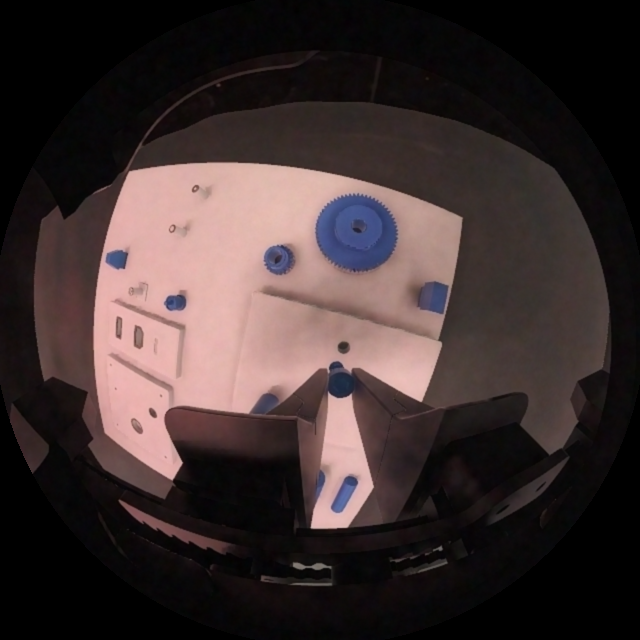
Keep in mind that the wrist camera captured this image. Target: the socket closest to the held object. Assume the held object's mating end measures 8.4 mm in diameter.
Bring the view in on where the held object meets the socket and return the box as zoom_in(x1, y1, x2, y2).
zoom_in(290, 320, 390, 420)
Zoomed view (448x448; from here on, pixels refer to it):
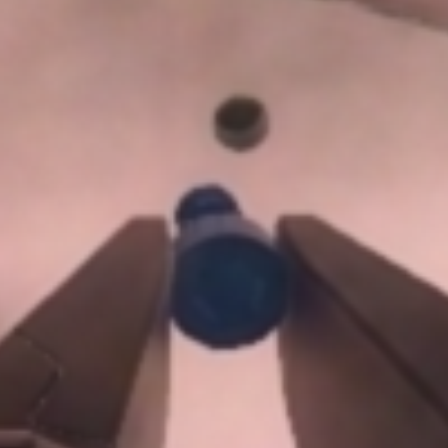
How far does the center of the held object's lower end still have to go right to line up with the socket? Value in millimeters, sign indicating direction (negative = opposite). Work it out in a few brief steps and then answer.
Leading end at (206, 214), socket at (241, 124)
Gap along the axis ≈ 34.2 mm
Pushed straight in, it lands at (202, 150)
Its miss has a component of 38.3 px left
Scale that way ≈ 6.25 px/mm
Offset = 38.3 / 6.25 = 6.1 mm
So: 6.1
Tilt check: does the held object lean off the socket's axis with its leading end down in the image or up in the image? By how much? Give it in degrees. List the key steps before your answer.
Leading end at (206, 214)
20 mm back along its center line: (222, 268)
If it were straight, that would be at (210, 269)
The difference has a component of 1.5 px up in the image
At about 8.58 px/mm, that's 1.5 / 8.58 = 0.2 mm
Its rear end leans asin(0.2 / 20) = 1° that way, so its leading end points down in the image
So: Down, 1°
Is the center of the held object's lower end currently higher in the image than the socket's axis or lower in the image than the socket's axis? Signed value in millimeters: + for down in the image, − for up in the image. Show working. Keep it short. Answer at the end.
Leading end at (206, 214), socket at (241, 124)
Gap along the axis ≈ 34.2 mm
Pushed straight in, it lands at (202, 150)
Its miss has a component of 26.6 px down in the image
Scale that way ≈ 6.08 px/mm
Offset = 26.6 / 6.08 = 4.4 mm
So: 4.4
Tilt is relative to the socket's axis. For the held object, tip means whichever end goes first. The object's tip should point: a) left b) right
b
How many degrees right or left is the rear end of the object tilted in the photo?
4° right.
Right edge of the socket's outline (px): (269, 124)
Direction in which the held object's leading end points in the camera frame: [-0.01, -0.08, 1.00]
